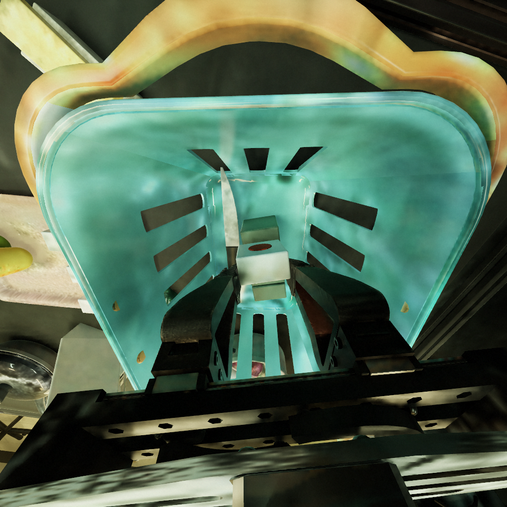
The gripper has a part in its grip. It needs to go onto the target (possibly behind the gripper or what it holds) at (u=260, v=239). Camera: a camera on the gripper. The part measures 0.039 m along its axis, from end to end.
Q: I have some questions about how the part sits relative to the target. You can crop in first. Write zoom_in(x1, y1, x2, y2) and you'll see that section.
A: zoom_in(210, 190, 320, 300)
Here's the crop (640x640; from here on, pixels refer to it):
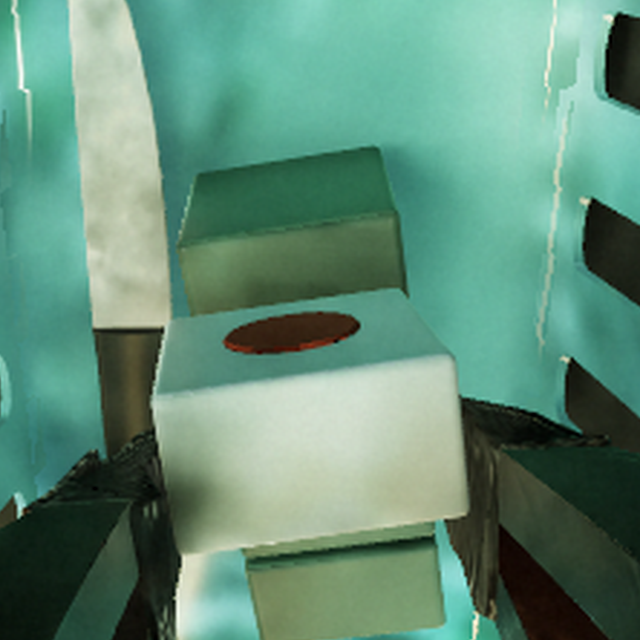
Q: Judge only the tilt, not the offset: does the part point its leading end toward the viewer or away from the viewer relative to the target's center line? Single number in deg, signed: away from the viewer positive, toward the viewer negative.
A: 11.0
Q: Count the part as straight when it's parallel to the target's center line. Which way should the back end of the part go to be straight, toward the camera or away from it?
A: Away from the camera, by 11.0°.
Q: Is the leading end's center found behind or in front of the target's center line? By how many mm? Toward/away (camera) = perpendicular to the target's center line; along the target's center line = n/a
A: 6.5 mm behind
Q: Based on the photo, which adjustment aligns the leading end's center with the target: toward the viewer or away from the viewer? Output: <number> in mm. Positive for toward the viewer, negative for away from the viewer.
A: 6.5
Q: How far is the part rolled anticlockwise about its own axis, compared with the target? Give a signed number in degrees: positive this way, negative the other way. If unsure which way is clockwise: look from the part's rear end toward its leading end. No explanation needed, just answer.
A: -1.9
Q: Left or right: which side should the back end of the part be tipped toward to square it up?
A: Left
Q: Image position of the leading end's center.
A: x=291, y=367
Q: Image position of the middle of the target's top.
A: x=295, y=284
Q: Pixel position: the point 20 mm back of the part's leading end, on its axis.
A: x=301, y=408
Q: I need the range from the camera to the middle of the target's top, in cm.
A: 17.7 cm
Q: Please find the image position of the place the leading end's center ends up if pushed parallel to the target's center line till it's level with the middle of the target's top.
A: x=291, y=322
